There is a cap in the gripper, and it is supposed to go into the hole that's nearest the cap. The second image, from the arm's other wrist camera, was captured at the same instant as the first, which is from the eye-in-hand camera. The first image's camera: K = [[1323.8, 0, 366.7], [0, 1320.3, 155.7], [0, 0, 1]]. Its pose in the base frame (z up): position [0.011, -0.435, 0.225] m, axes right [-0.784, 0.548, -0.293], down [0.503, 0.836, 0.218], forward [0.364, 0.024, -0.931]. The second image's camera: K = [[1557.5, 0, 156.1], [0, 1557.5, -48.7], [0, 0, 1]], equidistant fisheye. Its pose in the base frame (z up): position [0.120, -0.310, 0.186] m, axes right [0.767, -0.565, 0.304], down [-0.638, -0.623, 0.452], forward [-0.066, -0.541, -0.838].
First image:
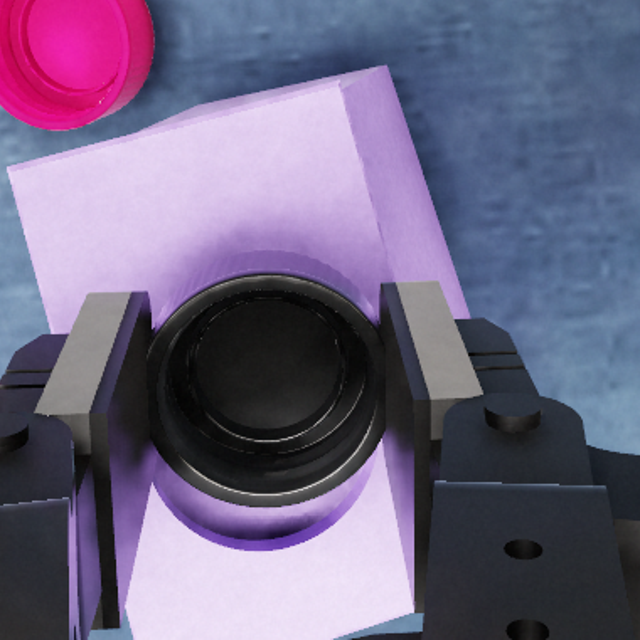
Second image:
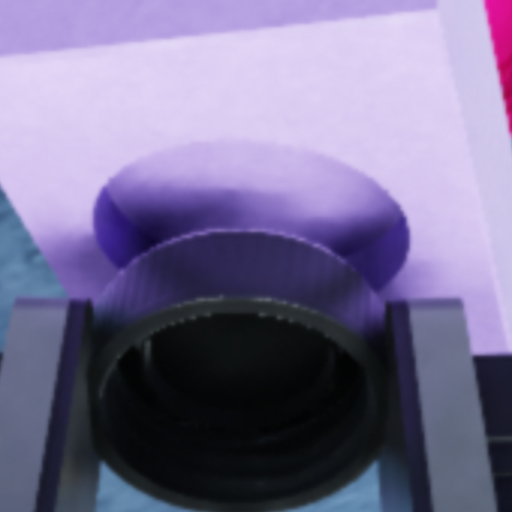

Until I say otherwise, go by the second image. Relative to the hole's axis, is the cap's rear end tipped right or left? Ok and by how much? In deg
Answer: 3° right
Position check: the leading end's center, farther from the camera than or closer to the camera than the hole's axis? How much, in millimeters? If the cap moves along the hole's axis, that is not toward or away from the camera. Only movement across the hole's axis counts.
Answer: 10 mm farther
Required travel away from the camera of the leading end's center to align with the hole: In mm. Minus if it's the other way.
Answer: -10
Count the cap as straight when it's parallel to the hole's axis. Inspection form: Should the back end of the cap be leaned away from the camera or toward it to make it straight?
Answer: The back end should be leaned 17° away from the camera.
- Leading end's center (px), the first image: (267, 359)
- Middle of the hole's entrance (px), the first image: (262, 431)
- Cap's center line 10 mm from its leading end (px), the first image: (267, 392)
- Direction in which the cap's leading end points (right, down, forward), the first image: [-0.07, -0.23, 0.97]
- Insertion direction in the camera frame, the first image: [-0.14, 0.06, 0.99]
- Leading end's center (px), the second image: (239, 338)
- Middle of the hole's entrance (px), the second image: (250, 237)
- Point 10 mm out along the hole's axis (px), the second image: (241, 328)
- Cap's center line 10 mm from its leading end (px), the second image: (237, 411)
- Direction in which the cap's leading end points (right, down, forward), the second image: [0.06, -0.48, 0.87]
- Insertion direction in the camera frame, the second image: [0.12, -0.71, 0.69]
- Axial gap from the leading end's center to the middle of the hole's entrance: 6 mm
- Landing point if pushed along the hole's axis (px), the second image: (244, 290)
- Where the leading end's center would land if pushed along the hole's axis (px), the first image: (265, 355)
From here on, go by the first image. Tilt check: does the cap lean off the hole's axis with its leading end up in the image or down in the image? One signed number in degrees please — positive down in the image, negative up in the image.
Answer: -17
